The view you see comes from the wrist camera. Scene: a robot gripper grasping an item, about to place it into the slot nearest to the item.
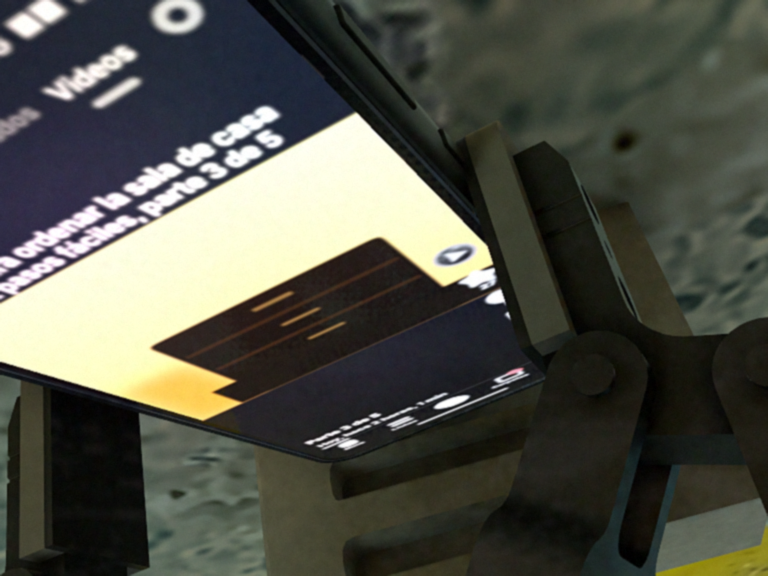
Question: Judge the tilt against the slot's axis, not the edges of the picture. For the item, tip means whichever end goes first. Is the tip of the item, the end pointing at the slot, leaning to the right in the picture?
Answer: Yes

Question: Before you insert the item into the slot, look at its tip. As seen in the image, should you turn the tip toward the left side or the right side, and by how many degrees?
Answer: The left side, 16 degrees

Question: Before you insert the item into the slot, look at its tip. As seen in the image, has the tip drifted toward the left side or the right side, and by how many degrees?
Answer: The right side, 16 degrees

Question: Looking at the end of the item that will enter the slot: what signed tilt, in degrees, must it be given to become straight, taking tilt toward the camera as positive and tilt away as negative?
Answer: 13°

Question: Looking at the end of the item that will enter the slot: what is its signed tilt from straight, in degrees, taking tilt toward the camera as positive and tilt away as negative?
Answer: -13°

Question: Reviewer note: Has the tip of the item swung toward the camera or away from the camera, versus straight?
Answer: The tip has swung 13° away from the camera.

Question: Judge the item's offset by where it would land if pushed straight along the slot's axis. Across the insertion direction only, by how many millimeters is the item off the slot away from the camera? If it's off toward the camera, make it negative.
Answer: +4.8 mm
